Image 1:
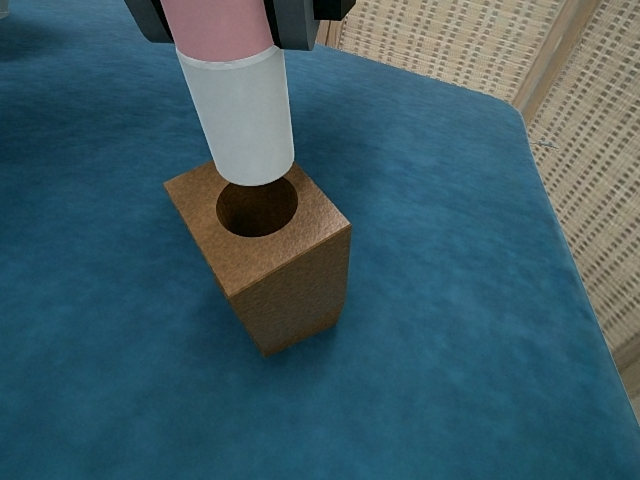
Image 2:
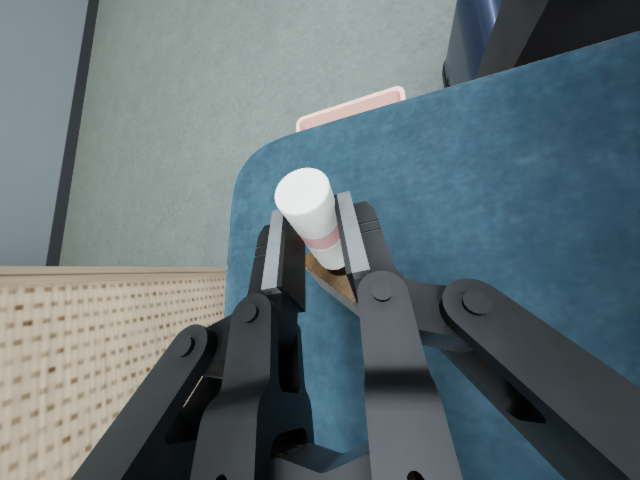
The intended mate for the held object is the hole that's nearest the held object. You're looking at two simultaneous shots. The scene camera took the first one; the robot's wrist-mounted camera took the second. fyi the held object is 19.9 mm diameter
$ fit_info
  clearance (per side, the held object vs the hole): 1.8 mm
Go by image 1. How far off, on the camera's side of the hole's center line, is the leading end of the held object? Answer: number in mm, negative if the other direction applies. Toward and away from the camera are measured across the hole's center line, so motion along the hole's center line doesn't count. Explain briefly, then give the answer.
Image 1: leading end at [255, 160], hole at [257, 202]
Image 2: leading end at [334, 254], hole at [340, 258]
Let g be the gap along the axis, d the offset away from image 1's camera, and s the offset to the right in image 1
s ≈ 2.7 mm
In image 1 it looks 10.4 mm out along the axis: 0.64 g + 0.77 d - 0.02 s = 10.4
In image 2 it looks 3.7 mm out along the axis: 0.45 g - 0.87 d - 0.2 s = 3.7
Solving: g = 13.7 mm, d = 2.2 mm
Final answer: -2.2
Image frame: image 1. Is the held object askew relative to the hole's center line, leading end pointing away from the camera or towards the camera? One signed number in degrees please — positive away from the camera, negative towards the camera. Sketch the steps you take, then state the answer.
If it were straight, the held object would be seen about 46° from end-on
It's seen about 50° from end-on
Its tail end leans 50 - 46 = 4° away from the camera, so its leading end points towards the camera
Final answer: -4
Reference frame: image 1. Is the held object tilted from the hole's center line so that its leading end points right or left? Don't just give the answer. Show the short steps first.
Leading end at [255, 160]
30 mm back along its center line: [228, 35]
If it were straight, that would be at [225, 42]
The difference has a component of 4.9 px right
At about 5.44 px/mm, that's 4.9 / 5.44 = 0.9 mm
Its tail end leans asin(0.9 / 30) = 2° that way, so its leading end points left
Final answer: Left
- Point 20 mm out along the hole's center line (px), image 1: [241, 150]
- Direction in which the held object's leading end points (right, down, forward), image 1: [0.02, 0.59, 0.81]
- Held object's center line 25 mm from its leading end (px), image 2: [324, 235]
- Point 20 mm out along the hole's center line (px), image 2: [333, 243]
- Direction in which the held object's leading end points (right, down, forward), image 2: [0.25, 0.42, 0.87]
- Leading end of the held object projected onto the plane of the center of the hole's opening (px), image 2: [338, 263]
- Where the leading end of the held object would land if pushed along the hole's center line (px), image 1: [264, 194]
